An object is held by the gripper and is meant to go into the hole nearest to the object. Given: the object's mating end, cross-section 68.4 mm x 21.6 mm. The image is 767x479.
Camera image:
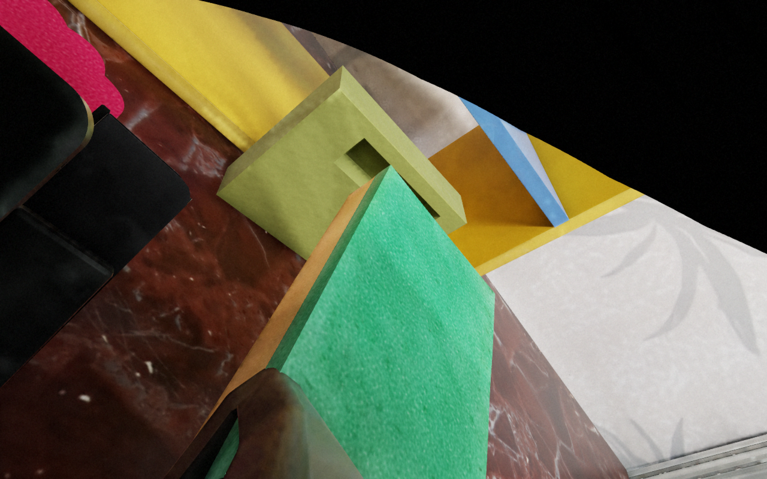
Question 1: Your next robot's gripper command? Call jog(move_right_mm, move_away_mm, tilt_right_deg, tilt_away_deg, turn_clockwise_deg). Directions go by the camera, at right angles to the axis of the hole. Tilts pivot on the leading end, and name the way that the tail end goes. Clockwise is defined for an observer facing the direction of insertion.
jog(-14.1, 30.5, 14, 9, 1)
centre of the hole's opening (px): (389, 190)
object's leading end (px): (424, 244)
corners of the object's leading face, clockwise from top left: (349, 192), (391, 164), (495, 293), (452, 311)
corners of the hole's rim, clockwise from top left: (333, 162), (364, 137), (441, 216), (411, 234)
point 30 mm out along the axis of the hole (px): (391, 224)
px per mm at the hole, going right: 1.8
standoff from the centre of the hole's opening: 79.6 mm
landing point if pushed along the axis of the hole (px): (411, 141)
